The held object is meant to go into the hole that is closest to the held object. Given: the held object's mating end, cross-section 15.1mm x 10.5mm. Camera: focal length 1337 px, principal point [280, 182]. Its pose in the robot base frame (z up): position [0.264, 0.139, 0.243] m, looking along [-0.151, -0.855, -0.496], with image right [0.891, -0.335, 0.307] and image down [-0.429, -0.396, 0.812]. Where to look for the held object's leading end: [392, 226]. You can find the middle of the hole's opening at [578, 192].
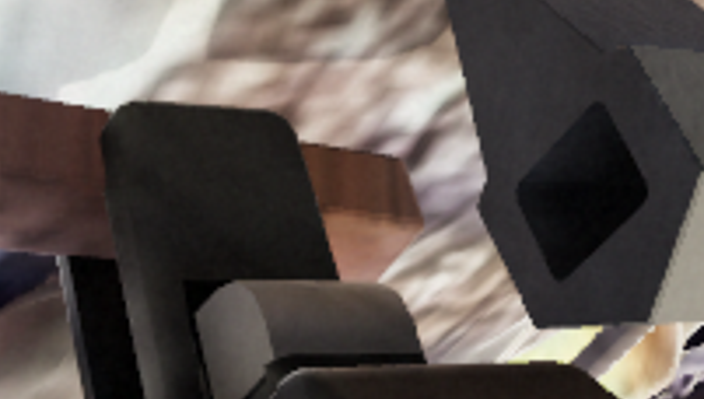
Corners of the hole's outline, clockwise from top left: [598, 95], [655, 193], [558, 286], [510, 191]
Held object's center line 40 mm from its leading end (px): [81, 189]
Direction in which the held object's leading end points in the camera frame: [0.87, 0.11, 0.47]
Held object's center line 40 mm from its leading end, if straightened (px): [90, 227]
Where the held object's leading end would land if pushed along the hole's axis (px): [504, 225]
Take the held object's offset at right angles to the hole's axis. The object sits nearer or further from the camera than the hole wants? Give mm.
Further, 13.0 mm.
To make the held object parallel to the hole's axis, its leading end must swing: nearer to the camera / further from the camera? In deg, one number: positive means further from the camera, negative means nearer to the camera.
+4
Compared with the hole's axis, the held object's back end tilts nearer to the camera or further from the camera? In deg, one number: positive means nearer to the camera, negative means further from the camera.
-4
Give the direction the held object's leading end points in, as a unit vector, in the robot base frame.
[0.66, -0.74, 0.13]
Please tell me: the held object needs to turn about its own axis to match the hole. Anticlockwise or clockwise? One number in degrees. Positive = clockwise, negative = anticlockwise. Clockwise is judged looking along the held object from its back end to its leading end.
-3
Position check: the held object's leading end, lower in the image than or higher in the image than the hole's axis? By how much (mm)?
Lower, 4.2 mm
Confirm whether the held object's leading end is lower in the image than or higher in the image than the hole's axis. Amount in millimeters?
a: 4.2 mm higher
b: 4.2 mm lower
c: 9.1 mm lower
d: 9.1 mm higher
b
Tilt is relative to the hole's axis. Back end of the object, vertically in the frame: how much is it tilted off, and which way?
6°, up
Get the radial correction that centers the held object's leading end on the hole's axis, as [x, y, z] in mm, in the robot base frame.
[9.8, 8.6, 4.0]
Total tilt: 7°
